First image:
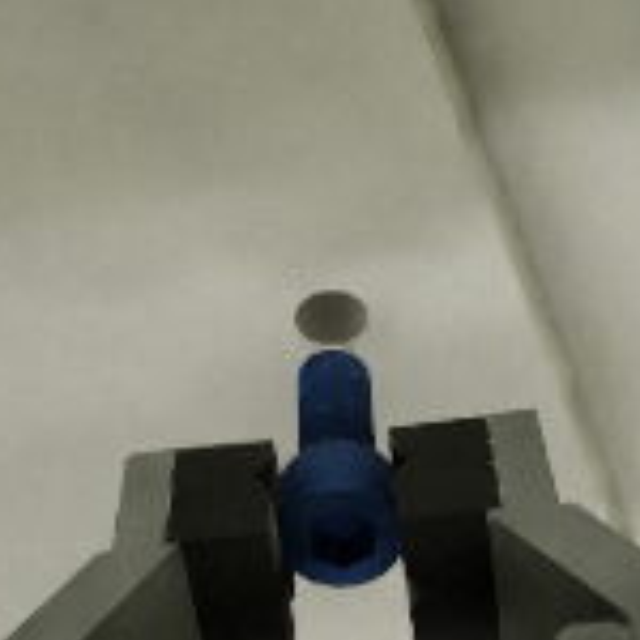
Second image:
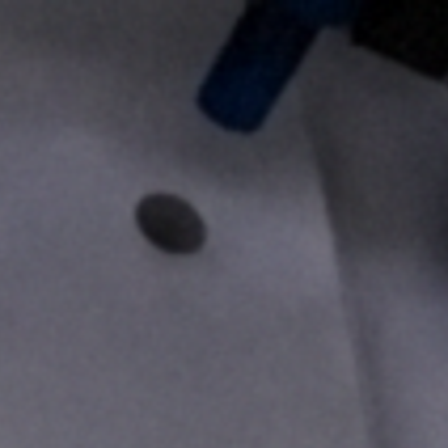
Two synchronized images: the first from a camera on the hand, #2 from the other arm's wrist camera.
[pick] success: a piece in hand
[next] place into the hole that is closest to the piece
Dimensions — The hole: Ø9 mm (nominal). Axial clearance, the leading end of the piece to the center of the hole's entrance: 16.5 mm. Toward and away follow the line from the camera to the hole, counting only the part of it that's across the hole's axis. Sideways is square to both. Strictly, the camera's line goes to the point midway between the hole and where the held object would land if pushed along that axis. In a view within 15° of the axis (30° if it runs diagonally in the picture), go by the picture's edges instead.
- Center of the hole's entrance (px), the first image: (331, 318)
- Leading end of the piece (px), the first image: (333, 376)
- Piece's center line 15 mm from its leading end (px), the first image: (337, 458)
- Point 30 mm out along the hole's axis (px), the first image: (338, 510)
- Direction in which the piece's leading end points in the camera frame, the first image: [0.04, -0.52, 0.85]
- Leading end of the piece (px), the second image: (228, 110)
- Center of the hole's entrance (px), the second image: (171, 223)
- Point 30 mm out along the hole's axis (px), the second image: (267, 88)
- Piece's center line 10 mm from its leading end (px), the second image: (262, 52)
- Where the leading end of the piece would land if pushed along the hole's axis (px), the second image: (179, 182)
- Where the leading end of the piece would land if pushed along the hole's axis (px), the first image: (330, 277)
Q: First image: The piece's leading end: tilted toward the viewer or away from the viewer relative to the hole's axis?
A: Away
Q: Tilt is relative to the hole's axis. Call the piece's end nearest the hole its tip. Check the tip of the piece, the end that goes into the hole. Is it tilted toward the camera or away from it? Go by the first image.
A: Away from it
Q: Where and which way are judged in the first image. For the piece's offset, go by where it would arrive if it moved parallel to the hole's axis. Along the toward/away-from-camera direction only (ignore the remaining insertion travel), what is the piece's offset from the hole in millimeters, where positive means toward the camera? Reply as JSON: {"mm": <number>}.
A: {"mm": 7.0}
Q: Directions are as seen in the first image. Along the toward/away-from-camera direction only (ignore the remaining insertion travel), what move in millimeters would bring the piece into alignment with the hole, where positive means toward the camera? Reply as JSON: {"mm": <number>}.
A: {"mm": -7.0}
